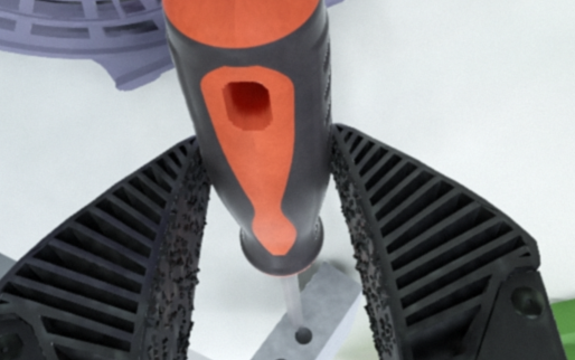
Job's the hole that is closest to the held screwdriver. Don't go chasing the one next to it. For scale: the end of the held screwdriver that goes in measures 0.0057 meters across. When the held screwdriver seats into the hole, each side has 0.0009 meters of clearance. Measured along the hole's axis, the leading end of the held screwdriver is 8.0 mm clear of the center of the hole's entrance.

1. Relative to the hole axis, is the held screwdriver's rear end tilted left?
Yes

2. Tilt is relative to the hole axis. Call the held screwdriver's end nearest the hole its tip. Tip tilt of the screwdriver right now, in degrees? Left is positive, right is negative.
-5°

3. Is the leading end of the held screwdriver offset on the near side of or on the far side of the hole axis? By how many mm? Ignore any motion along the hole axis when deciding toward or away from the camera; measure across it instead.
Near side, 0.6 mm

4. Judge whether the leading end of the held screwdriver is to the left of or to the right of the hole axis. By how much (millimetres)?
Left, 3.2 mm

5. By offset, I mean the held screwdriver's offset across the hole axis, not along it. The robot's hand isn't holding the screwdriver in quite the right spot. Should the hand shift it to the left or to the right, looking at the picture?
It should shift it to the right.

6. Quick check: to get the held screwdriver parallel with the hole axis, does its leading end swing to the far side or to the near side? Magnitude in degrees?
Near side, 8°

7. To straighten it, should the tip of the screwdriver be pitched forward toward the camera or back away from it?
The tip should be pitched forward toward the camera.
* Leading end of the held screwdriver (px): x=297, y=328
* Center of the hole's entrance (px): x=303, y=335
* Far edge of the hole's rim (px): x=305, y=327
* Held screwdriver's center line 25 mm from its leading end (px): x=294, y=310
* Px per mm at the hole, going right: 2.4
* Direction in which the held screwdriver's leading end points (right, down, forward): [0.02, 0.57, 0.82]
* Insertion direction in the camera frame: [-0.08, 0.67, 0.74]
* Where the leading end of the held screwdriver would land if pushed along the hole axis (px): x=296, y=335
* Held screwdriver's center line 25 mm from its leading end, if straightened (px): x=301, y=302
